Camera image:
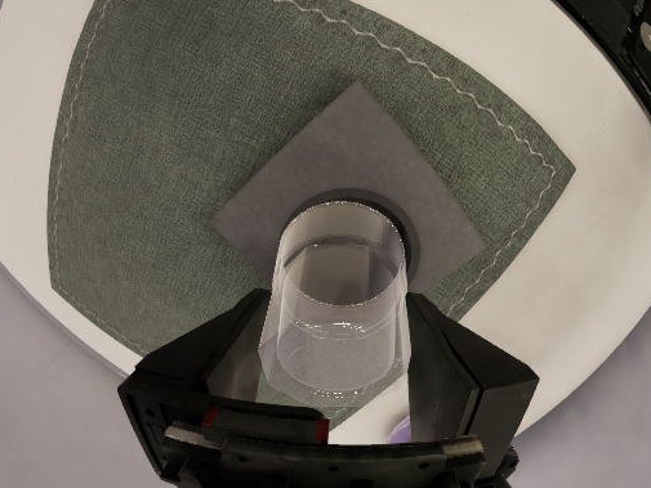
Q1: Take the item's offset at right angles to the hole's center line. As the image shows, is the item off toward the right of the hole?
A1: No
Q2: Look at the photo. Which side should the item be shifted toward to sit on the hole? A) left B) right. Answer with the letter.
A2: B
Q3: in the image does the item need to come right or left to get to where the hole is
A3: right
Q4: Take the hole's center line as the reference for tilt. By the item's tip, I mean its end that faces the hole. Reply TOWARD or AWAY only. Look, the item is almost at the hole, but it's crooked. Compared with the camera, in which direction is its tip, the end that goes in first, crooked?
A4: TOWARD
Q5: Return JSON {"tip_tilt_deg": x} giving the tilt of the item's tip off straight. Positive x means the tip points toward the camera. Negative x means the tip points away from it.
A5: {"tip_tilt_deg": 4}
